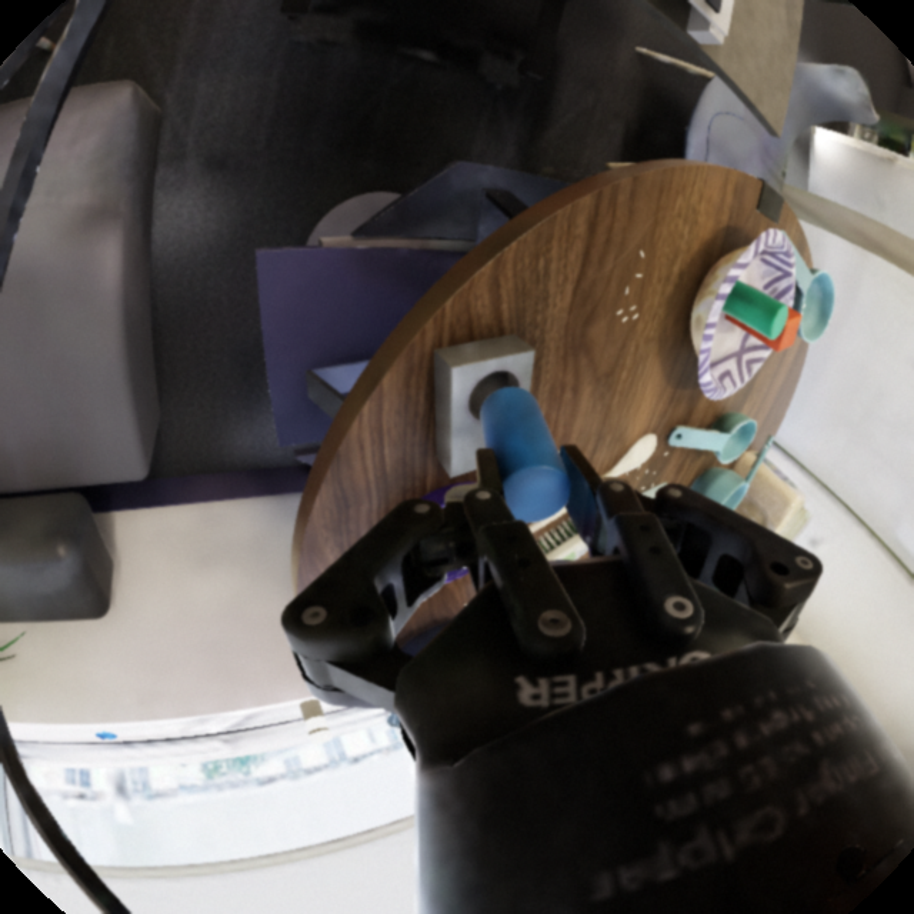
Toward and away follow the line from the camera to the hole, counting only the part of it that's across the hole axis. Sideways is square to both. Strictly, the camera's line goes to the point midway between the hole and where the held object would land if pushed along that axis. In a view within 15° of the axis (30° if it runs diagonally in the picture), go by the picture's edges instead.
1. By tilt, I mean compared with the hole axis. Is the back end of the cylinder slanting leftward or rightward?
It slants leftward.
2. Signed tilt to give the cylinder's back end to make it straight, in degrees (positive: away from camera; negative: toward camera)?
+18°
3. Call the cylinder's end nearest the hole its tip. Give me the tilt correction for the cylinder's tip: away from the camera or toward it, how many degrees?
Toward the camera, 18°
